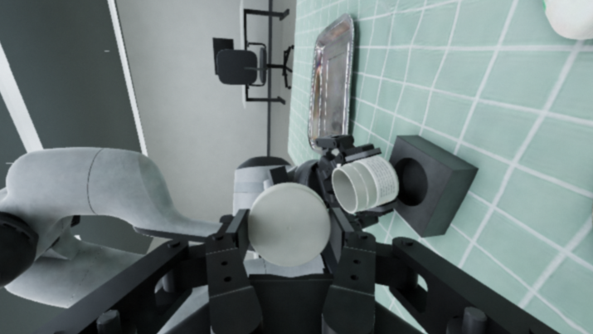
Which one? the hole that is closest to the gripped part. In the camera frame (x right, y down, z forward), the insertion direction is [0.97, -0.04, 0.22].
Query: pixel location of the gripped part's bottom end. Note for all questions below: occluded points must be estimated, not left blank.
(383, 177)

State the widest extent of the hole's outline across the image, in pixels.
49 px

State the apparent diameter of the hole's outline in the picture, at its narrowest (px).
35 px

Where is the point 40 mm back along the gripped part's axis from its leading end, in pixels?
(348, 188)

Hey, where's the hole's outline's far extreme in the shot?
(392, 182)

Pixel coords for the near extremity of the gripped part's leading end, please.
(398, 176)

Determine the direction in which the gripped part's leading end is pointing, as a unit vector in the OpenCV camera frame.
[0.93, -0.26, 0.24]

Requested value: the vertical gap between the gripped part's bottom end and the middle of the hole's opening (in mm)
30 mm

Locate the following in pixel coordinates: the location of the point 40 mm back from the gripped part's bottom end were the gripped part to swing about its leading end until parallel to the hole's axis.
(347, 179)

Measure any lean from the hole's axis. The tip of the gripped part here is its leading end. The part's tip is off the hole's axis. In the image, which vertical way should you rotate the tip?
Down

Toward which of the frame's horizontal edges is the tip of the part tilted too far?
Toward the top edge

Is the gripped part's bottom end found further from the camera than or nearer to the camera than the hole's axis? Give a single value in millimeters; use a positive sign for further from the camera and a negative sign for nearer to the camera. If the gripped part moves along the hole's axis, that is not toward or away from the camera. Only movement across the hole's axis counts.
-1
